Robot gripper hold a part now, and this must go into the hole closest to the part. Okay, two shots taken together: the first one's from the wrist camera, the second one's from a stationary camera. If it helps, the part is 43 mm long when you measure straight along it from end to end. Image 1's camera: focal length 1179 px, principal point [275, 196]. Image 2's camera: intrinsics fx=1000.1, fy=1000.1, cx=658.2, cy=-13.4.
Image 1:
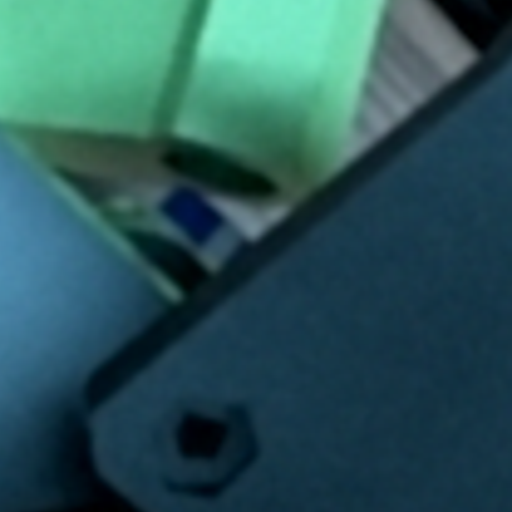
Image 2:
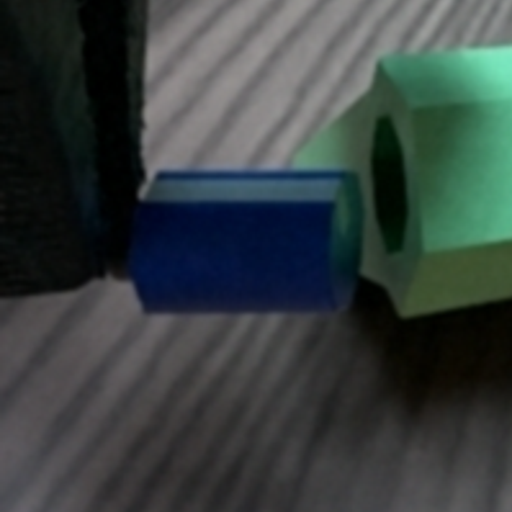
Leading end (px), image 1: [222, 221]
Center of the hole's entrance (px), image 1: [220, 175]
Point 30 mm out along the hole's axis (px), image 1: [162, 375]
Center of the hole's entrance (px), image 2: [388, 184]
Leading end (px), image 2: [348, 238]
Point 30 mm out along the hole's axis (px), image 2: [124, 218]
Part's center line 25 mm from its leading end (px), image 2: [143, 240]
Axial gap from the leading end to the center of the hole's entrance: 5 mm
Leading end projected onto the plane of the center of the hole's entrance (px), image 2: [391, 232]
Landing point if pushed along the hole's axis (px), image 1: [231, 188]
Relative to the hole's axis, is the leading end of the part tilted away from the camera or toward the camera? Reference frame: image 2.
Toward
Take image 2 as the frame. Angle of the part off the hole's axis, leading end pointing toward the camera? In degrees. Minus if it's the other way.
25
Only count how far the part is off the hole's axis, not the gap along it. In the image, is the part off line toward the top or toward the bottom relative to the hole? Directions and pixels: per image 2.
Toward the bottom
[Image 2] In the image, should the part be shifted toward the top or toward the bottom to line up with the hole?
Toward the top
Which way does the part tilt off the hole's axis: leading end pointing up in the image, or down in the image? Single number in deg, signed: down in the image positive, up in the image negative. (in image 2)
8
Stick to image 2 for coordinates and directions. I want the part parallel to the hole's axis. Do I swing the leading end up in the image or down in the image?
Up
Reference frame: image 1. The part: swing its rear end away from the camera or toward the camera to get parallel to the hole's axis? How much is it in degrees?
Toward, 5°
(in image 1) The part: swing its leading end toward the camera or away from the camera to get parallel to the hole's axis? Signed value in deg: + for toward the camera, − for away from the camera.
-5
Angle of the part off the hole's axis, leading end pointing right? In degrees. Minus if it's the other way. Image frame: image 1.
26
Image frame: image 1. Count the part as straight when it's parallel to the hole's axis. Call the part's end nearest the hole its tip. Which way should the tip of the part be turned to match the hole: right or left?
Left
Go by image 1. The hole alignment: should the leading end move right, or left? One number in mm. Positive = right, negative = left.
-2
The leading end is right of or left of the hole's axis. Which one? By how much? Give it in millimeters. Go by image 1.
Right, 2 mm
